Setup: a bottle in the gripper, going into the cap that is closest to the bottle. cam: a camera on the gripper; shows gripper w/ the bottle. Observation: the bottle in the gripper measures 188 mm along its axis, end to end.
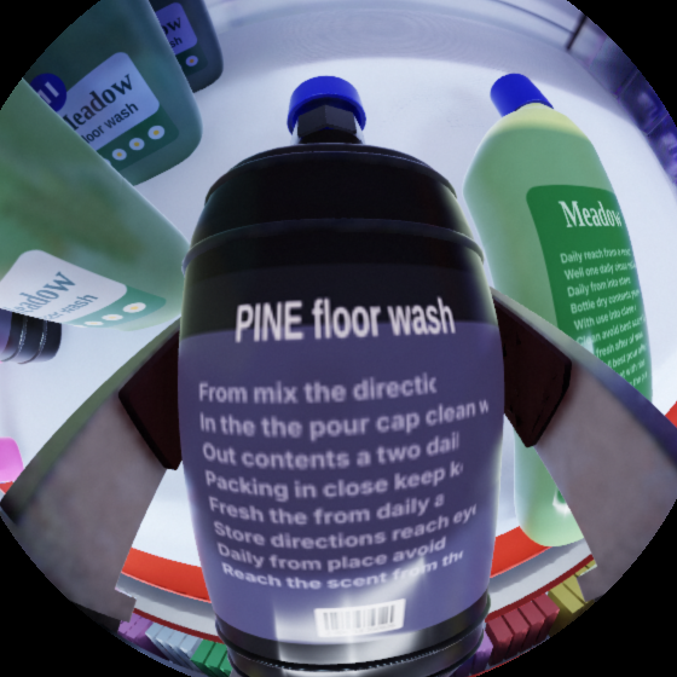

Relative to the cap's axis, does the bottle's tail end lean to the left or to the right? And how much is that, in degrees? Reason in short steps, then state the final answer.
Leading end at (326, 134)
50 mm back along its center line: (333, 238)
If it were straight, that would be at (336, 251)
The difference has a component of 1.6 px to the left
At about 3.52 px/mm, that's 1.6 / 3.52 = 0.5 mm
Its tail end leans asin(0.5 / 50) = 1° that way, so its leading end points to the right
So: Left, 1°

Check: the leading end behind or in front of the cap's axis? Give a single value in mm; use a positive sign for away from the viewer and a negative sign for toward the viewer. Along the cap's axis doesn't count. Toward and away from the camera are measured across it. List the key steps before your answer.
Leading end at (326, 134), cap at (326, 123)
Gap along the axis ≈ 10.8 mm
Pushed straight in, it lands at (325, 117)
Its miss has a component of 5.9 px toward the viewer
Scale that way ≈ 1.73 px/mm
Offset = 5.9 / 1.73 = 3.4 mm
So: -3.4

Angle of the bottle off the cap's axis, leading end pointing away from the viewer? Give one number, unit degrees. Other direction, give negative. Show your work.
If it were straight, the bottle would be seen about 43° from end-on
It's seen about 34° from end-on
Its tail end leans 43 - 34 = 9° toward the viewer, so its leading end points away from the viewer
So: 9

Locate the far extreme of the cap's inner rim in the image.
(328, 145)

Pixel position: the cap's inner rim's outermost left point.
(291, 126)

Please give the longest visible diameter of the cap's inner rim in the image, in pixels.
70 px

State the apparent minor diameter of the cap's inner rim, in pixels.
48 px

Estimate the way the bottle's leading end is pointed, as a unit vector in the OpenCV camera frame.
[-0.05, -0.95, 0.31]
